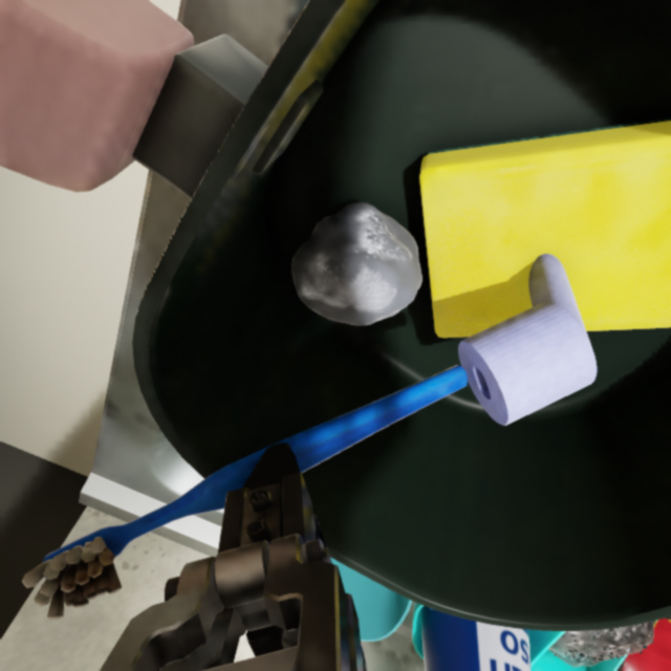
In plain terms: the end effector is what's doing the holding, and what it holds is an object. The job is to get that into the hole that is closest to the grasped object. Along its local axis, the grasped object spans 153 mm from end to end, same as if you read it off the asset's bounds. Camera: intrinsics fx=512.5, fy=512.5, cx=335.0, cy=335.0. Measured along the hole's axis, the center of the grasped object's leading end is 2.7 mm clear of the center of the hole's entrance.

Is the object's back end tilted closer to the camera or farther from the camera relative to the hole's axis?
closer
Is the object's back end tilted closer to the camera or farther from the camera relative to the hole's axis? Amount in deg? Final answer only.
13.2° closer
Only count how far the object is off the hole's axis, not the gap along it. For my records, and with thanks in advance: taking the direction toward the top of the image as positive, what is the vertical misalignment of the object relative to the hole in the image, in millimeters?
+6 mm
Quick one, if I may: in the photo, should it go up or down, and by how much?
Down, 6 mm
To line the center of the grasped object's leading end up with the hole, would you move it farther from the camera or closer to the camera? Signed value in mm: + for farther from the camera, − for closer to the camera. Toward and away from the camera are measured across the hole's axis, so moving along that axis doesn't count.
-5
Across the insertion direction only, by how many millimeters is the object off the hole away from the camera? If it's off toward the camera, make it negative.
+5 mm
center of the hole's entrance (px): [481, 383]
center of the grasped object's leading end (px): [464, 374]
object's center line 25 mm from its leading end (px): [408, 401]
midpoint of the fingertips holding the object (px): [283, 456]
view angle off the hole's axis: 73.9°
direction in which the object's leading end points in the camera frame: [0.88, -0.37, 0.29]
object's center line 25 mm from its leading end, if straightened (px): [404, 402]
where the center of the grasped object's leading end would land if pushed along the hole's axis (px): [470, 371]
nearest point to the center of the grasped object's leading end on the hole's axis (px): [475, 386]
